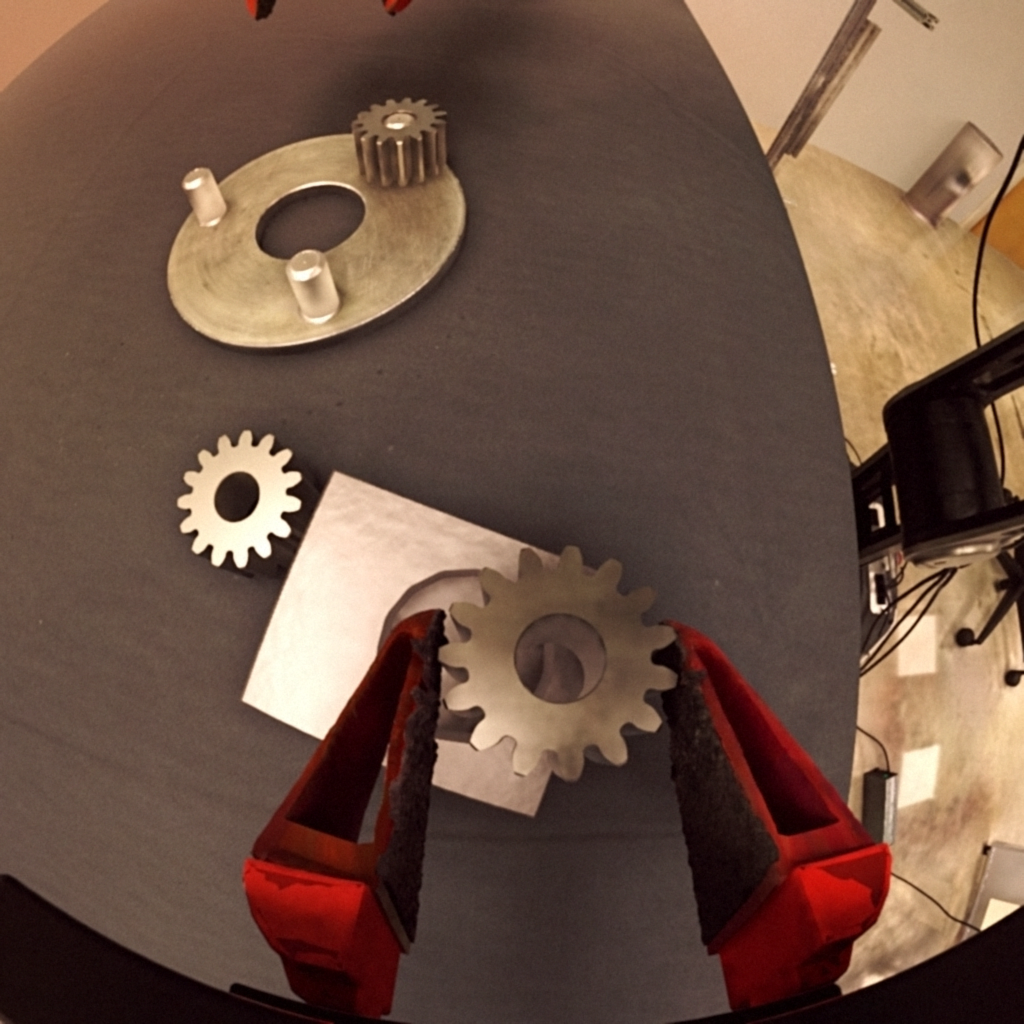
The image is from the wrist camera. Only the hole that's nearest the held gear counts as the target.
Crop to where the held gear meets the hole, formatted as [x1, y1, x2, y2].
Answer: [340, 370, 810, 840]
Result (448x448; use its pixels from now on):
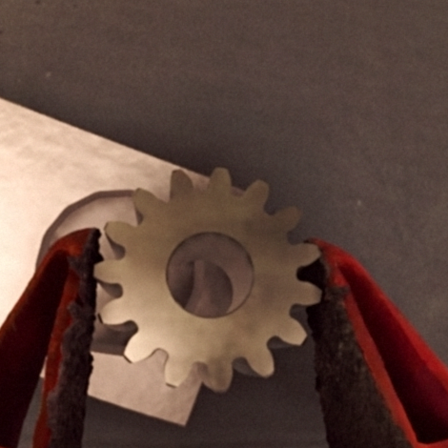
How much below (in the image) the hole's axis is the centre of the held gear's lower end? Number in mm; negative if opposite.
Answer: 4
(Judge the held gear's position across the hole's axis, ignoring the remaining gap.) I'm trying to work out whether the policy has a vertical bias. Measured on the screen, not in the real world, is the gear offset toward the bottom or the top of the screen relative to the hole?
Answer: Bottom
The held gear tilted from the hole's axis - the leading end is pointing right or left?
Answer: Right
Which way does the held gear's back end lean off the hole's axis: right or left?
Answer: Left
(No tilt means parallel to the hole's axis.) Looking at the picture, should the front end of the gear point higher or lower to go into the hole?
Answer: higher
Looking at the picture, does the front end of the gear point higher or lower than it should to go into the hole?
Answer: lower
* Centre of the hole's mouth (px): x=119, y=273
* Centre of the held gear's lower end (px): x=199, y=292
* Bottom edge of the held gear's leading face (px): x=201, y=384
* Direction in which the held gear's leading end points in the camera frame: [-0.01, 0.44, 0.90]
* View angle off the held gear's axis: 9 deg
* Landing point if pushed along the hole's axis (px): x=190, y=289
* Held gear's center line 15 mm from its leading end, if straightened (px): x=212, y=297
